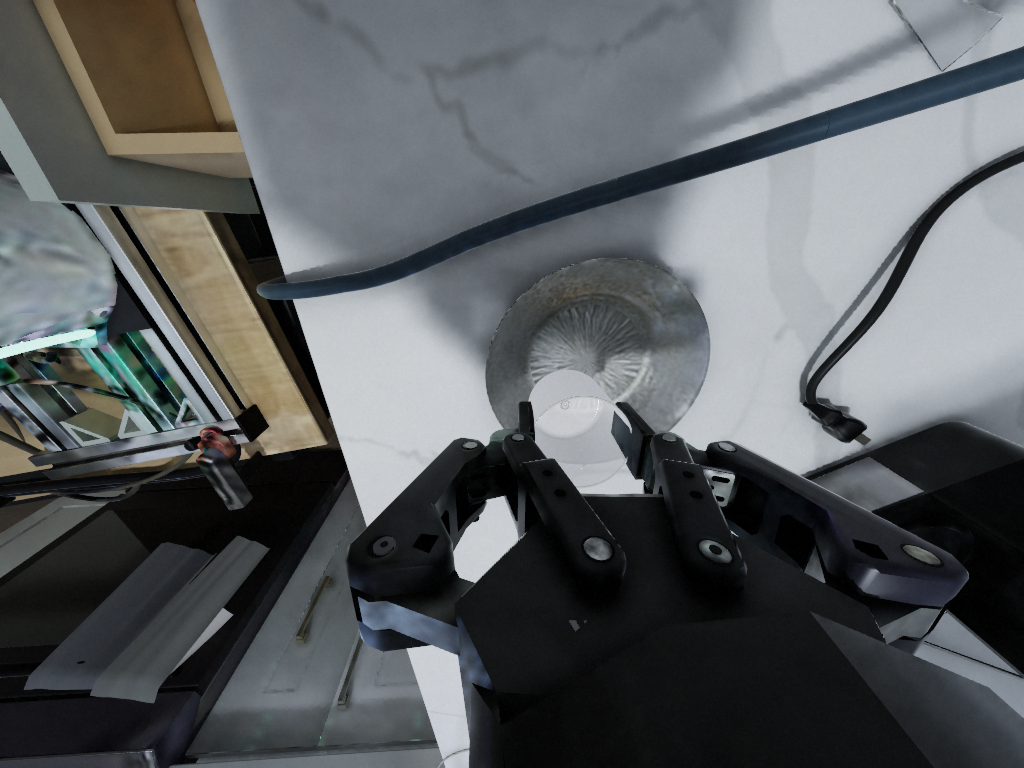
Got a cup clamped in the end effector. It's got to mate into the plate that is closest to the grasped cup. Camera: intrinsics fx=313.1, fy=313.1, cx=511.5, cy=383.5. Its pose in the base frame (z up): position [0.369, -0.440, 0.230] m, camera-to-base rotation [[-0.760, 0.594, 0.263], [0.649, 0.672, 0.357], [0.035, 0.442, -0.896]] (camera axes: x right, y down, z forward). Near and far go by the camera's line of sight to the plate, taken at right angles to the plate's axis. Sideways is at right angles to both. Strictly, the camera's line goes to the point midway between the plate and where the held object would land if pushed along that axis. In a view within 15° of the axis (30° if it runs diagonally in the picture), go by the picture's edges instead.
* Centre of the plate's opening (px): (596, 377)
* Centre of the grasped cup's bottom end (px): (564, 404)
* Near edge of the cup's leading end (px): (548, 373)
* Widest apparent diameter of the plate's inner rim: 228 px
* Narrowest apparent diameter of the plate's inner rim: 193 px
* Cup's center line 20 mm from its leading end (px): (570, 418)
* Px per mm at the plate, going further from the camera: 1.5
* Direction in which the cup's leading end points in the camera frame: [0.01, -0.31, 0.95]
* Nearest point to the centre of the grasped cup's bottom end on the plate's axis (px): (599, 381)
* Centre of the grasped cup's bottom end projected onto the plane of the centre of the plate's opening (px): (563, 400)
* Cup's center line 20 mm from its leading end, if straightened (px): (571, 422)

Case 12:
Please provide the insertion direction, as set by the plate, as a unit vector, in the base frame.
[0.00, 0.00, -1.00]

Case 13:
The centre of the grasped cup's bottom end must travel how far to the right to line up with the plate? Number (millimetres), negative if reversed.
24

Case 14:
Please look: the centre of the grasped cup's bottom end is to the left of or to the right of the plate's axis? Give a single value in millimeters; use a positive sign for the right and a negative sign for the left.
-24

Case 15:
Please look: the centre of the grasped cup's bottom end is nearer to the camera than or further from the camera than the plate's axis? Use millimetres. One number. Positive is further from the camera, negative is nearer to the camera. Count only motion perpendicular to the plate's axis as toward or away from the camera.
4

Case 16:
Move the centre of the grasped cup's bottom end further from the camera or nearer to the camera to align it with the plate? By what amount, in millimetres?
4 mm nearer

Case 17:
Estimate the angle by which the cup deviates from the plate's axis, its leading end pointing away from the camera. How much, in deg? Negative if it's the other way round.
8.3

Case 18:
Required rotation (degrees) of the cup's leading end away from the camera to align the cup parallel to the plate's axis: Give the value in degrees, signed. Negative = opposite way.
-8.3
